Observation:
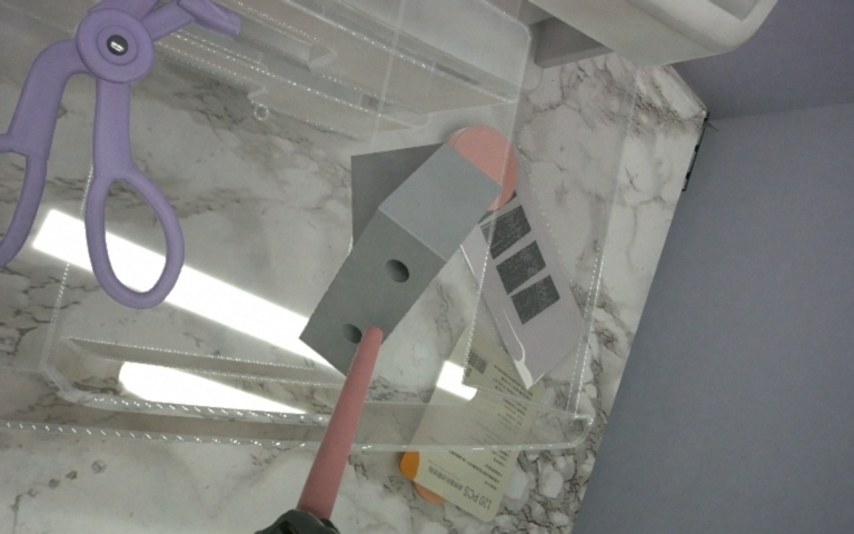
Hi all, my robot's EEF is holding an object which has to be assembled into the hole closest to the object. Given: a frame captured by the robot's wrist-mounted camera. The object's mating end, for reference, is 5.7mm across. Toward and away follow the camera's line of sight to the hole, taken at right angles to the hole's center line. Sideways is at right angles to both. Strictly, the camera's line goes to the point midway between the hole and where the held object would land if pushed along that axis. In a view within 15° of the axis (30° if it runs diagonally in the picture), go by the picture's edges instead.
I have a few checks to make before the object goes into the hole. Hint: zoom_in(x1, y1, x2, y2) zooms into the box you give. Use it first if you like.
zoom_in(280, 230, 490, 440)
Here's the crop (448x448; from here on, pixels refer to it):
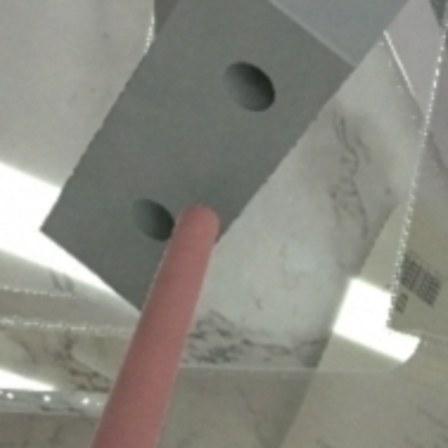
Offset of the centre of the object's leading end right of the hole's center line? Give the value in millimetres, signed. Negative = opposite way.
+5.2
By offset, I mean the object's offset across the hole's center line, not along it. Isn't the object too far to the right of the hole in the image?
Yes
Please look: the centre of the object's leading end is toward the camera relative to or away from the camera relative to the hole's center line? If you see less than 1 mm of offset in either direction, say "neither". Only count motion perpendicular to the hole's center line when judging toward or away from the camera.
away
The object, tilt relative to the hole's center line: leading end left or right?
left
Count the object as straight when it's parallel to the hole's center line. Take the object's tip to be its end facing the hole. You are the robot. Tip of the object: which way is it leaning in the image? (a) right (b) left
b
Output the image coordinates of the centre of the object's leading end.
(200, 215)
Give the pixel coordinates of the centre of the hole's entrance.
(248, 87)
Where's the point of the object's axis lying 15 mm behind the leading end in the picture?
(166, 316)
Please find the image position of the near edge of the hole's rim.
(262, 70)
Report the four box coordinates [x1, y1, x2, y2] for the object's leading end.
[180, 200, 221, 230]
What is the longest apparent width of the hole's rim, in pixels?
58
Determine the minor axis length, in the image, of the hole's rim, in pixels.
42
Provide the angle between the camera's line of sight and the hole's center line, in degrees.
44
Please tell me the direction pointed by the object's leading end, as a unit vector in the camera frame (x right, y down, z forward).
[0.18, -0.63, 0.76]
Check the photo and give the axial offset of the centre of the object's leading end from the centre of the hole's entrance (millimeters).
12.7
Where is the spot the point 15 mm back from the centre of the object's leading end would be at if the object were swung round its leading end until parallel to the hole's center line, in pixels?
(132, 300)
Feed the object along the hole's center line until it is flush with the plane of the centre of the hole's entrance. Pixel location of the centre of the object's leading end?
(251, 152)
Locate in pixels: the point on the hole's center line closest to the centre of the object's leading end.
(196, 148)
